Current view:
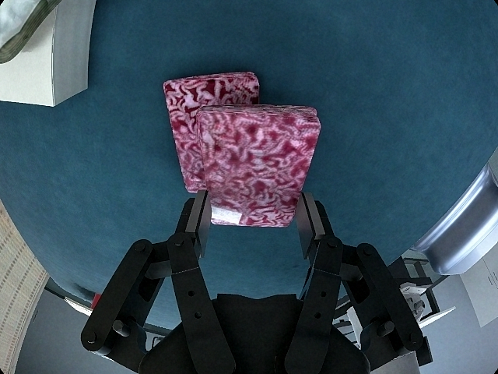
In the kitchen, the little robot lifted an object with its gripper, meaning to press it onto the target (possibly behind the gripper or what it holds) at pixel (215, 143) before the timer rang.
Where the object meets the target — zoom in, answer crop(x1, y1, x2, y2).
crop(100, 0, 410, 310)
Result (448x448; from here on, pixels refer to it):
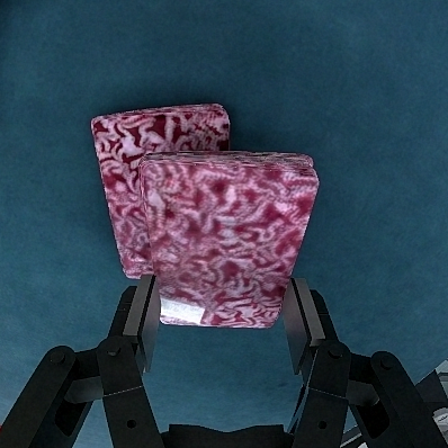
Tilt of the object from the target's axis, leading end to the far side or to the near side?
Near side
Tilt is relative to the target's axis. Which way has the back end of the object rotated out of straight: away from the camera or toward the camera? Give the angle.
Away from the camera, 6.9°
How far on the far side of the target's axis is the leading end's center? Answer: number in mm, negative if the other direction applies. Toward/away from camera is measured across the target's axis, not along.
5
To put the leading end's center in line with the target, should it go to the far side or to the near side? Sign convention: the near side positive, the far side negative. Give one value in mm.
5
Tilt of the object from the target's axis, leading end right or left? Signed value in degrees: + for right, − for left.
-0.8
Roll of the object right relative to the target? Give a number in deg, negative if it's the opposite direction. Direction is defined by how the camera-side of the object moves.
0.9
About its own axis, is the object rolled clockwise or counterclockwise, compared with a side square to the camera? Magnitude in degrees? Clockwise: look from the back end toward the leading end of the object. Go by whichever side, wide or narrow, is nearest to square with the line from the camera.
1.5° clockwise
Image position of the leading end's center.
(224, 252)
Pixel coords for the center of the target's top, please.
(166, 206)
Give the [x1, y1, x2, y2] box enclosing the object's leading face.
[137, 153, 314, 315]
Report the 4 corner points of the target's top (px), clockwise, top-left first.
(90, 120), (229, 109), (229, 277), (124, 279)
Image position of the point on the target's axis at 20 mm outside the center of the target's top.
(159, 229)
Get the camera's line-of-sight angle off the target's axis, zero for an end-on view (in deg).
28.7
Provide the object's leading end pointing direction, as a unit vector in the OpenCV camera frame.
[0.01, -0.72, 0.69]
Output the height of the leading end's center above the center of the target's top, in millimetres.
24
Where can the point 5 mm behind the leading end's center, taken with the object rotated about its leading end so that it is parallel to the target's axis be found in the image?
(224, 259)
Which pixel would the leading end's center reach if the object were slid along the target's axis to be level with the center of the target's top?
(223, 222)
